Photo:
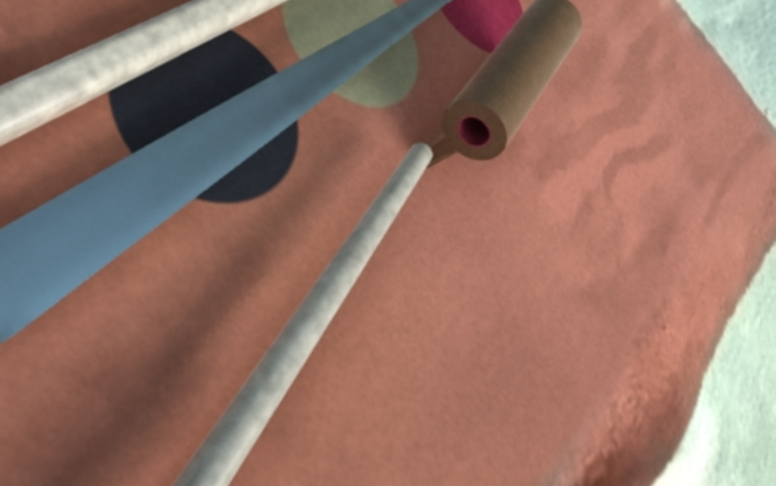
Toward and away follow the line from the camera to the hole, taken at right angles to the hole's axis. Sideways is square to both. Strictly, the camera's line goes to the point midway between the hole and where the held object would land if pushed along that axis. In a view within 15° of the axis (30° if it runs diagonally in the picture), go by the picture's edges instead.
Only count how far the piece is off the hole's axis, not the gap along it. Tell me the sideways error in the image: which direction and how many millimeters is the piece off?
Left, 6 mm

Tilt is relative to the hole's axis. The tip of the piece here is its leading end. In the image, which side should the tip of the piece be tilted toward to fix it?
Right

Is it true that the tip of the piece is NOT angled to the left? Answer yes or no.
no

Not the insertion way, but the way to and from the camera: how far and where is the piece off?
5 mm too far from the camera
